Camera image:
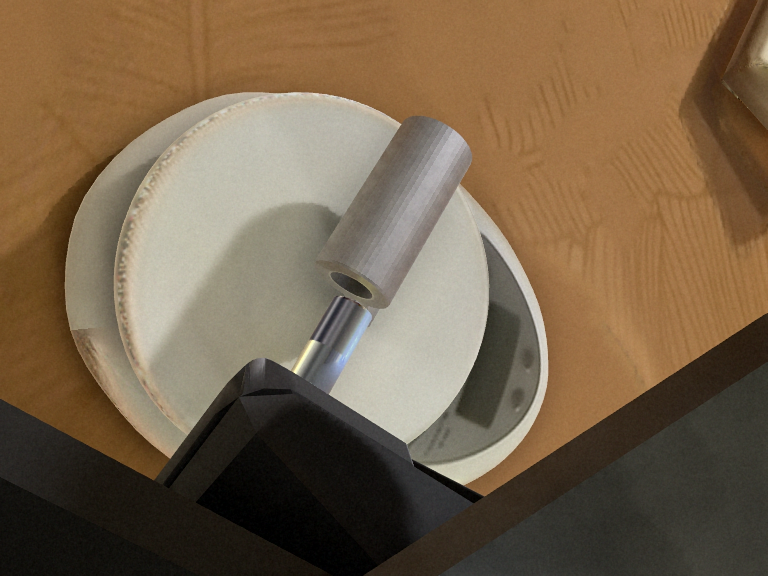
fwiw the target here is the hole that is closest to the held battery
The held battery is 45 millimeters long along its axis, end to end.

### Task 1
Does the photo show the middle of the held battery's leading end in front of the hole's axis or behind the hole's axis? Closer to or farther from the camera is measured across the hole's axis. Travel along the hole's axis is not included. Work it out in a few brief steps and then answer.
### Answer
Leading end at [355, 302], hole at [350, 285]
Gap along the axis ≈ 5.4 mm
Pushed straight in, it lands at [366, 283]
Its miss has a component of 10.2 px toward the viewer
Scale that way ≈ 1.23 px/mm
Offset = 10.2 / 1.23 = 8.3 mm
So: in front

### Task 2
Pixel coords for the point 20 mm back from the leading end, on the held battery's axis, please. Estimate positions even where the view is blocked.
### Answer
[311, 378]

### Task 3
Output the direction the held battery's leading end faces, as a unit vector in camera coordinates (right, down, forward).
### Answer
[0.47, -0.83, 0.31]

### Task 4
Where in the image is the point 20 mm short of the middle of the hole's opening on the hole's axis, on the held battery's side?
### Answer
[308, 355]
